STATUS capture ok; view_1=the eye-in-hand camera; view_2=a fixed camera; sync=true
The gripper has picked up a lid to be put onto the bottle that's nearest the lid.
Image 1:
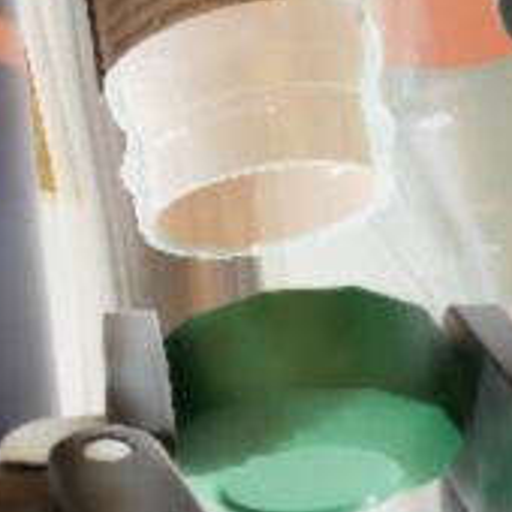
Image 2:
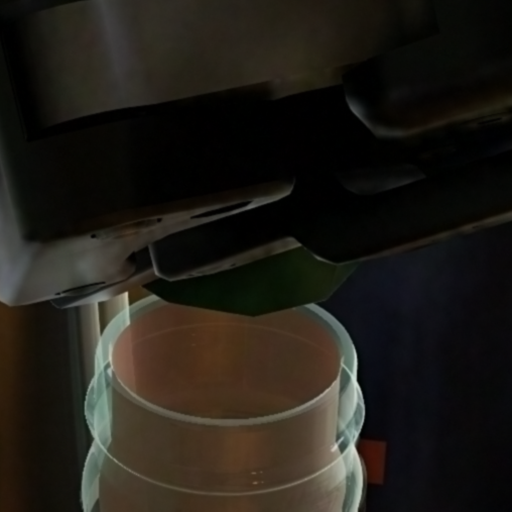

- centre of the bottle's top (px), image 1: (265, 214)
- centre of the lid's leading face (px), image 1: (291, 368)
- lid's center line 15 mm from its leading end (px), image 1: (305, 469)
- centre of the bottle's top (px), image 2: (227, 350)
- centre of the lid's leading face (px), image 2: (214, 204)
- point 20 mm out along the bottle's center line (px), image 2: (231, 220)
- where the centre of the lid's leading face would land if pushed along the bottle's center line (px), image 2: (210, 341)
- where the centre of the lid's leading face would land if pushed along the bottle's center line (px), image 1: (268, 221)
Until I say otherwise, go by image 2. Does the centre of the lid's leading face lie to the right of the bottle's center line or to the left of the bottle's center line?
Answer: left
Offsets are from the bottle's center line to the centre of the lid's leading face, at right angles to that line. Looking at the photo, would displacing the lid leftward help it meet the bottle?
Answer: No
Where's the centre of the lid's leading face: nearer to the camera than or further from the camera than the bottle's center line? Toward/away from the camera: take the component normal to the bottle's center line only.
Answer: further
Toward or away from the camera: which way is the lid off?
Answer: Away from the camera
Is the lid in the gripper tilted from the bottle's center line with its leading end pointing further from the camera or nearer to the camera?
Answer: further
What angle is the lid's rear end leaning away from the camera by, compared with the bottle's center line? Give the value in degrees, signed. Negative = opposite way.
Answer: -11.1
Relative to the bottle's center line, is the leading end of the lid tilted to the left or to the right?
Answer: left
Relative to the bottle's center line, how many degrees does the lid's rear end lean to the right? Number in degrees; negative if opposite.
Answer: 11.2
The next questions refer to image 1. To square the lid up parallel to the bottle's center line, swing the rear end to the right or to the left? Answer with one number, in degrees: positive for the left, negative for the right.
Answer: -1.1
